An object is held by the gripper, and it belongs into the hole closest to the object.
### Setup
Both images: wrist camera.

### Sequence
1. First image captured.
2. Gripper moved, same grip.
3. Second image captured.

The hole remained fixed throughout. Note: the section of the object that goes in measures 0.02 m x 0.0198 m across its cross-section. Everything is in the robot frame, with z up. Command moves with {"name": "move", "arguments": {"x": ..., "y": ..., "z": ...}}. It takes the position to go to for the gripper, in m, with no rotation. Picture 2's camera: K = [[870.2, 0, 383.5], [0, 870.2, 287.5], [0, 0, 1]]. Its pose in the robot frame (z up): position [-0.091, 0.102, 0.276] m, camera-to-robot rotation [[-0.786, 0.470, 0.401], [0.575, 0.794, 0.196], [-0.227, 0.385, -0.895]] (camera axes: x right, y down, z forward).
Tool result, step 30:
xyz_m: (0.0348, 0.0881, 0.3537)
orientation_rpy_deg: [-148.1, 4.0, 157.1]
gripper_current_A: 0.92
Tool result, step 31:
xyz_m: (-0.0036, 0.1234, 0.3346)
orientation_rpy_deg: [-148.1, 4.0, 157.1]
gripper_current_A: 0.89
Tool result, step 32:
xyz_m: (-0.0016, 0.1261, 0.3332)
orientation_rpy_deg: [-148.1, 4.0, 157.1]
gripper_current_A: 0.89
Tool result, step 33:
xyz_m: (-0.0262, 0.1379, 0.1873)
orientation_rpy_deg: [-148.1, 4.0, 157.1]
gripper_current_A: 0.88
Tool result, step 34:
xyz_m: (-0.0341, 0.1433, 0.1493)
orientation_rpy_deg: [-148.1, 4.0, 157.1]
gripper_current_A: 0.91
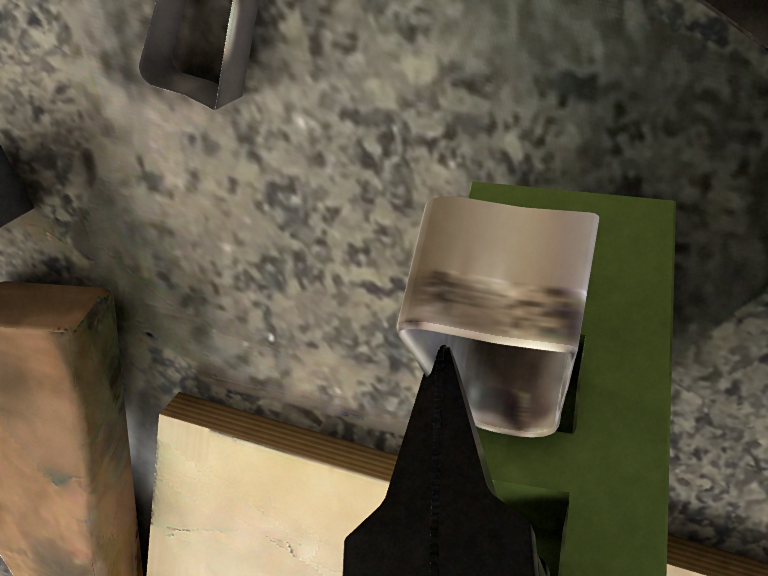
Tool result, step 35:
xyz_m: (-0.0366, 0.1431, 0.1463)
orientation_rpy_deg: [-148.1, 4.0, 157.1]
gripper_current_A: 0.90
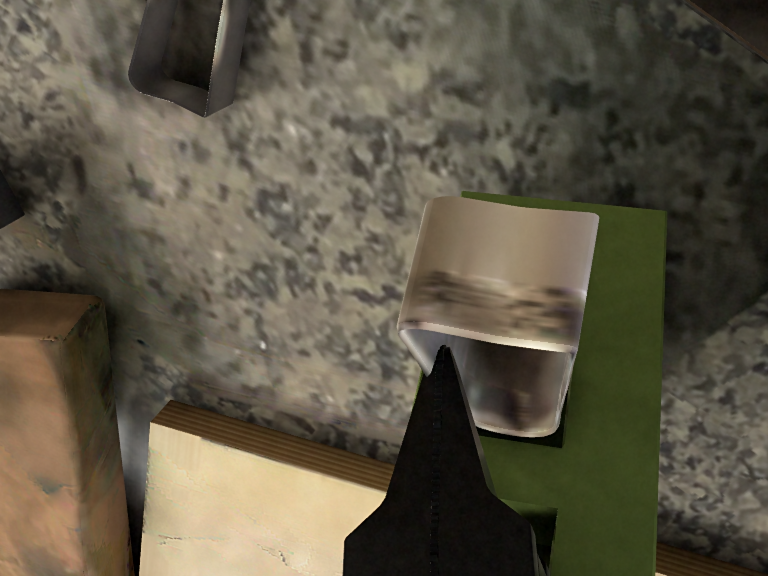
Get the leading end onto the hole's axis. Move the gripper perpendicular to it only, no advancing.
{"name": "move", "arguments": {"x": -0.0366, "y": 0.1410, "z": 0.1432}}
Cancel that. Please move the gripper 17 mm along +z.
{"name": "move", "arguments": {"x": -0.0366, "y": 0.1431, "z": 0.1633}}
